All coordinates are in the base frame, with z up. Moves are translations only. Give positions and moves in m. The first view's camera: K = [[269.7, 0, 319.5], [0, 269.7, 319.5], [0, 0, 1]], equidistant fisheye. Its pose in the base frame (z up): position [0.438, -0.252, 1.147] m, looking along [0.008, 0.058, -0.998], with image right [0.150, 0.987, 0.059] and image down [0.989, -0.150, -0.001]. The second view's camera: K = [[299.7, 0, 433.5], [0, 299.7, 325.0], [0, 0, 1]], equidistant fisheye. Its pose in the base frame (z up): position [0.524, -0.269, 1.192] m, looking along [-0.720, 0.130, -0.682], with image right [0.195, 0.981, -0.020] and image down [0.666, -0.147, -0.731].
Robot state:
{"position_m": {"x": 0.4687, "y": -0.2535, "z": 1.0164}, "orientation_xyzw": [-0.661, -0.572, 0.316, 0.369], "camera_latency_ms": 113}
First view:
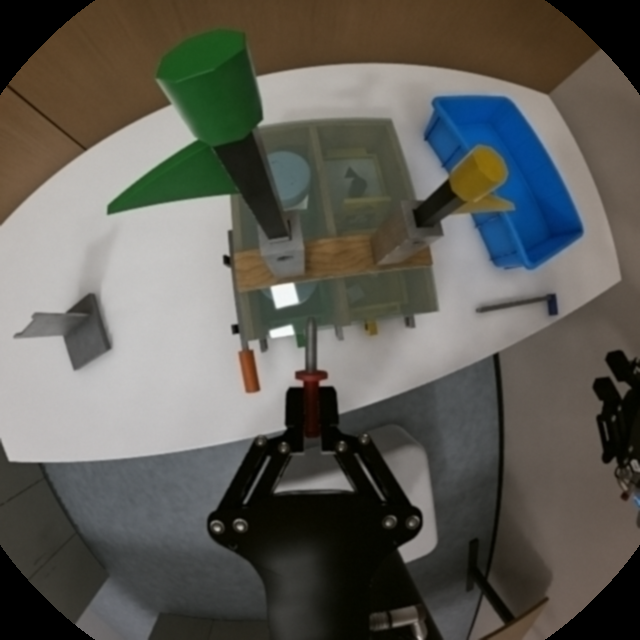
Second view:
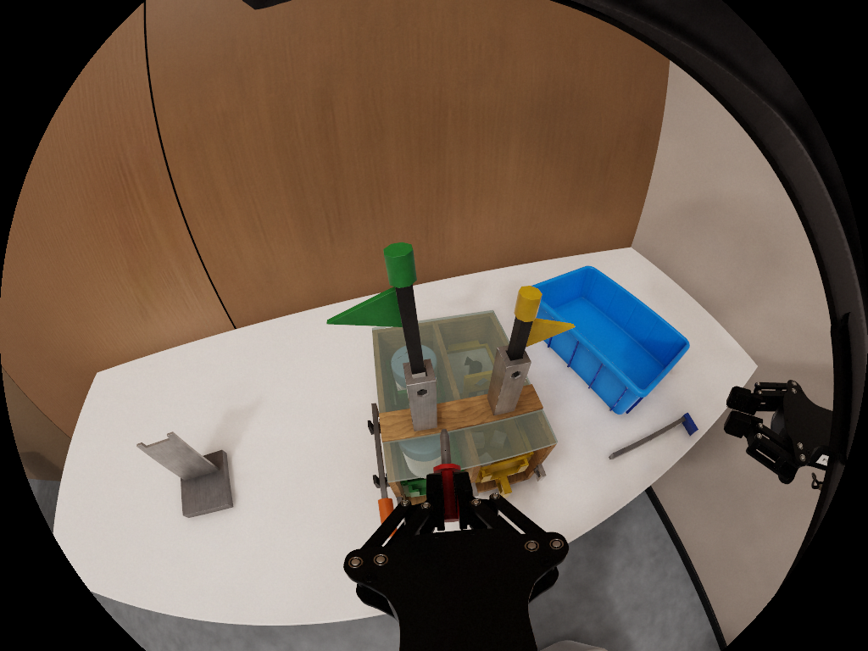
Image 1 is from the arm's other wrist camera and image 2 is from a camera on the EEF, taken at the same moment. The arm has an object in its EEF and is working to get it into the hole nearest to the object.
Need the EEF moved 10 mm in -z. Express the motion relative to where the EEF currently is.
{"x": 0.0000, "y": 0.0000, "z": -0.0100}
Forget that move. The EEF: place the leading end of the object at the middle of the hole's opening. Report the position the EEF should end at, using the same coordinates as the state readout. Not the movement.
{"x": 0.4386, "y": -0.2622, "z": 1.0183}
